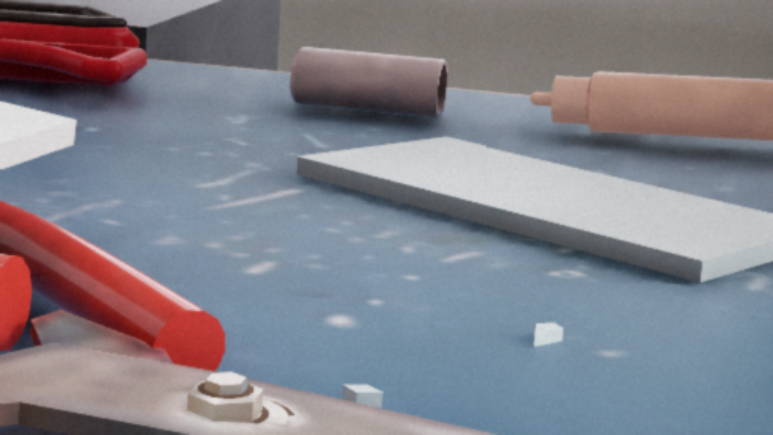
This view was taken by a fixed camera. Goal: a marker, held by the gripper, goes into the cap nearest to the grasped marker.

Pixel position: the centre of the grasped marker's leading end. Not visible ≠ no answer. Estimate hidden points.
(530, 98)

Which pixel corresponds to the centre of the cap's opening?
(442, 89)

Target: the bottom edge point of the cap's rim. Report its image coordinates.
(439, 114)

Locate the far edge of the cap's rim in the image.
(446, 89)

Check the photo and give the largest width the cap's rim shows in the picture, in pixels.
50 px

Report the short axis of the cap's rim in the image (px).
8 px

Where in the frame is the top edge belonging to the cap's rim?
(444, 63)

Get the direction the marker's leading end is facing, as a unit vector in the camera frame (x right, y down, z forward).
[-0.97, -0.07, 0.25]

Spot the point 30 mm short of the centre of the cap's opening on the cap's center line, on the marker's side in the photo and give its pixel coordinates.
(596, 104)

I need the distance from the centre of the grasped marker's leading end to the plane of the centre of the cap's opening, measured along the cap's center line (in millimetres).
17 mm

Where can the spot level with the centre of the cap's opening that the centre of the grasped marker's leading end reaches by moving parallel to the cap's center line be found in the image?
(442, 89)

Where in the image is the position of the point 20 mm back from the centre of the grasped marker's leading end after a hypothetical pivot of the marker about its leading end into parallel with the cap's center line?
(634, 108)

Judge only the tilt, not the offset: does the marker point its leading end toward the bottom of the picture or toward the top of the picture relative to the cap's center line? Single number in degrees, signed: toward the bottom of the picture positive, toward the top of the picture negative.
3

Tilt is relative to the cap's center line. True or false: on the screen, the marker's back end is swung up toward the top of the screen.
True

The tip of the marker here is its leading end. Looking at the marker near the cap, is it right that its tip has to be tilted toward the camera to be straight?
Yes
